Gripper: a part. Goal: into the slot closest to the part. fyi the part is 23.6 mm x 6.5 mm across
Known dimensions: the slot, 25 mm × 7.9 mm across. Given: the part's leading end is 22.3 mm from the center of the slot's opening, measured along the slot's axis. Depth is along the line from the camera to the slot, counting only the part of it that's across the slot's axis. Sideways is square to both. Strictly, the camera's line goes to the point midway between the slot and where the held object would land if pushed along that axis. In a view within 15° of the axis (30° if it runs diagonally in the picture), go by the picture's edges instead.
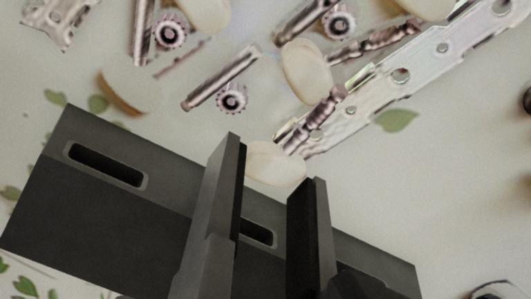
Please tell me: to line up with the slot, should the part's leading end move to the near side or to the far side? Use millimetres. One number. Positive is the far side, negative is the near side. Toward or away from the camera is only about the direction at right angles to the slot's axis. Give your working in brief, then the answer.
Leading end at (261, 178), slot at (242, 225)
Gap along the axis ≈ 22.3 mm
Pushed straight in, it lands at (227, 220)
Its miss has a component of 5.1 px to the near side
Scale that way ≈ 1.84 px/mm
Offset = 5.1 / 1.84 = 2.8 mm
Final answer: 2.8
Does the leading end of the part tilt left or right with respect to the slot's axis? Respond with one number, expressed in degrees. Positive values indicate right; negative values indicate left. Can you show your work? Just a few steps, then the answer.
Leading end at (261, 178)
30 mm back along its center line: (316, 116)
If it were straight, that would be at (312, 113)
The difference has a component of 5.2 px right
At about 3.36 px/mm, that's 5.2 / 3.36 = 1.5 mm
Its tail end leans asin(1.5 / 30) = 3° that way, so its leading end points left
Final answer: -3
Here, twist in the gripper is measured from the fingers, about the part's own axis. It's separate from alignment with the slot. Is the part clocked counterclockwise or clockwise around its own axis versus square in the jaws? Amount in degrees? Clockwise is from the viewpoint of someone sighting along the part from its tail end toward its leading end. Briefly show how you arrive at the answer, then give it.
Across its leading end, its midline runs from (238, 170) to (282, 185)
Square in the fingers, that would run from (238, 166) to (282, 189)
So it's rolled about 13° counterclockwise
Final answer: 13° counterclockwise
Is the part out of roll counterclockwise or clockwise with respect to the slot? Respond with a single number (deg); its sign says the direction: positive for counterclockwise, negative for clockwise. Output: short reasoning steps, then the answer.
Across its leading end, its midline runs from (238, 170) to (282, 185)
Matched to the slot, that would run from (238, 166) to (282, 189)
So it's rolled about 14° counterclockwise
Final answer: 14
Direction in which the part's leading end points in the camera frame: [-0.56, 0.64, 0.53]
